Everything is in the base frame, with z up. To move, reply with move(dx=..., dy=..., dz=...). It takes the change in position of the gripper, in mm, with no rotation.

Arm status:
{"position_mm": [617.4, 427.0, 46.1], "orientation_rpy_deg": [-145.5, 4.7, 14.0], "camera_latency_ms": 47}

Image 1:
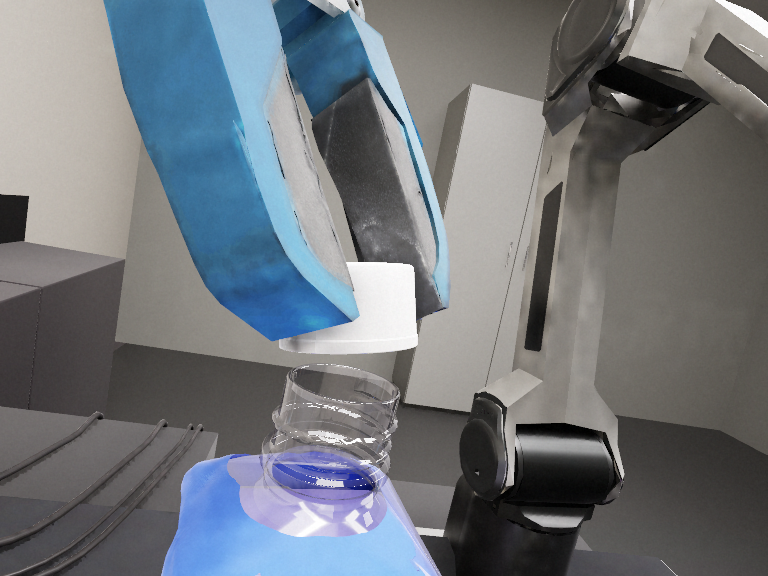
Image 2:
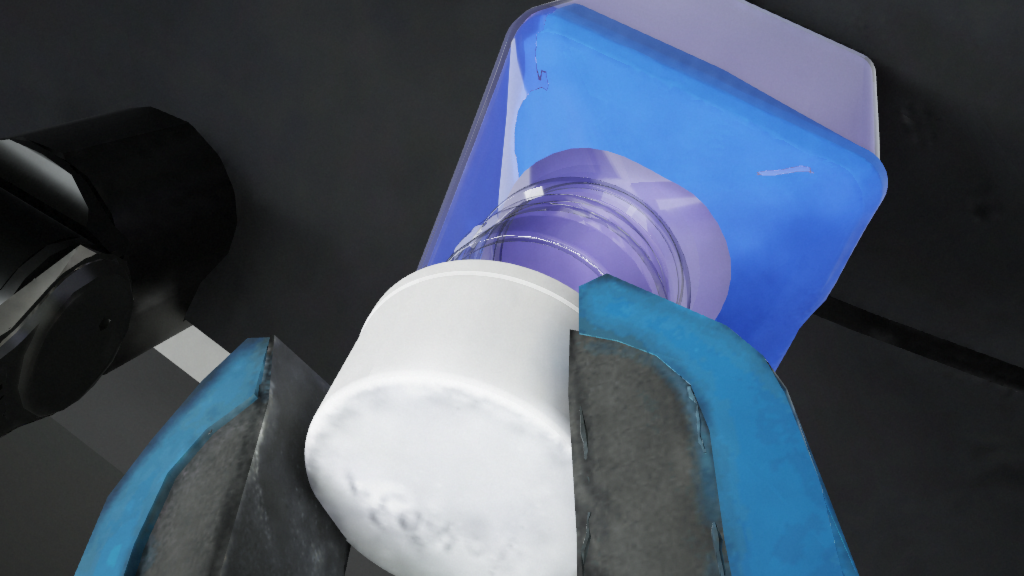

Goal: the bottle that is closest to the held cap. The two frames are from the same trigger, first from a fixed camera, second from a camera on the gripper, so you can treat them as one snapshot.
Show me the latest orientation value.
[-145.5, 4.7, 14.0]
